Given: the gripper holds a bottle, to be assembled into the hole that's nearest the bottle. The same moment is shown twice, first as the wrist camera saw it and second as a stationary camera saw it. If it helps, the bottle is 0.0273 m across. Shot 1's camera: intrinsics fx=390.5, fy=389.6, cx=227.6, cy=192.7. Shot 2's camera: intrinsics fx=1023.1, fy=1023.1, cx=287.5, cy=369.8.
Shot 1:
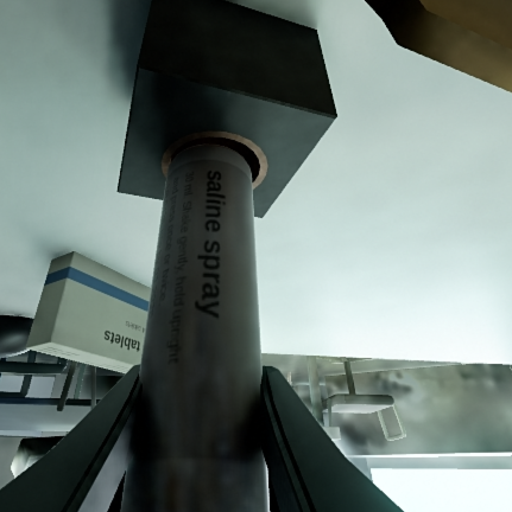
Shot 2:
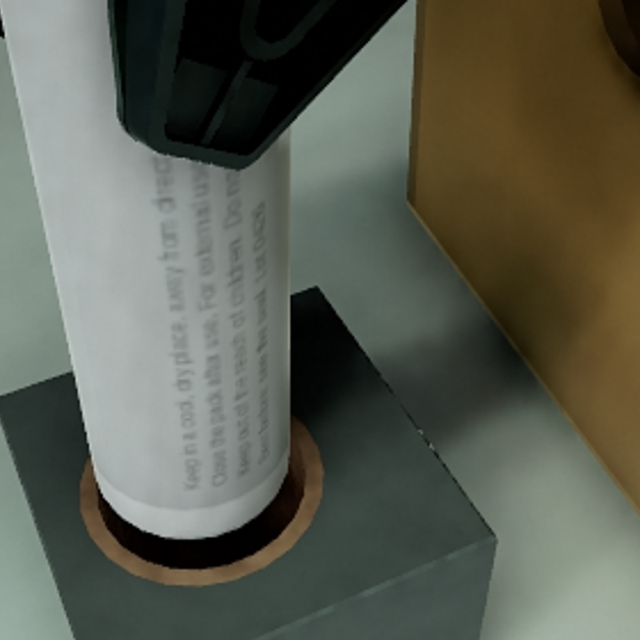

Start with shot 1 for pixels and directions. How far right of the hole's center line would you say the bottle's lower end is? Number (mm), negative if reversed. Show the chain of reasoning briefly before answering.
Leading end at x=209, y=171, hole at x=214, y=168
Gap along the axis ≈ 1.2 mm
Pushed straight in, it lands at x=209, y=168
Its miss has a component of 4.9 px left
Scale that way ≈ 3.03 px/mm
Offset = 4.9 / 3.03 = 1.6 mm
Final answer: -1.6
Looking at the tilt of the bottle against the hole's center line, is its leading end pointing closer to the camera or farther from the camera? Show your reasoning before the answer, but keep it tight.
Leading end at x=209, y=171
50 mm back along its center line: x=203, y=319
If it were straight, that would be at x=204, y=324
The difference has a component of 4.3 px closer to the camera
At about 1.3 px/mm, that's 4.3 / 1.3 = 3.3 mm
Its back end leans asin(3.3 / 50) = 4° that way, so its leading end points farther from the camera
Final answer: Farther
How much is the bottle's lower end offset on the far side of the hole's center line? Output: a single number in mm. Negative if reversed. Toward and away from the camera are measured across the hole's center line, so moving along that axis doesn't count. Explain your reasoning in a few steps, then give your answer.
Shot 1: leading end at x=209, y=171, hole at x=214, y=168
Shot 2: leading end at x=193, y=467, hole at x=201, y=478
Let g be the gap along the axis, d the offset away from shot 1's camera, and s the offset to the right in shot 1
s ≈ -1.6 mm
In shot 1 it looks 1.0 mm out along the axis: 0.77 g + 0.64 d + 0.01 s = 1.0
In shot 2 it looks -0.8 mm across the axis (right is positive): -0.88 d + 0.47 s = -0.8
Solving: g = 1.3 mm, d = 0.1 mm
Final answer: 0.1
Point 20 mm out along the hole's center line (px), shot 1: x=213, y=220
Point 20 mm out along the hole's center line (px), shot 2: x=184, y=386
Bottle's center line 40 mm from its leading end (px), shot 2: x=171, y=245
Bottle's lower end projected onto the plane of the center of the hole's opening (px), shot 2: x=194, y=472
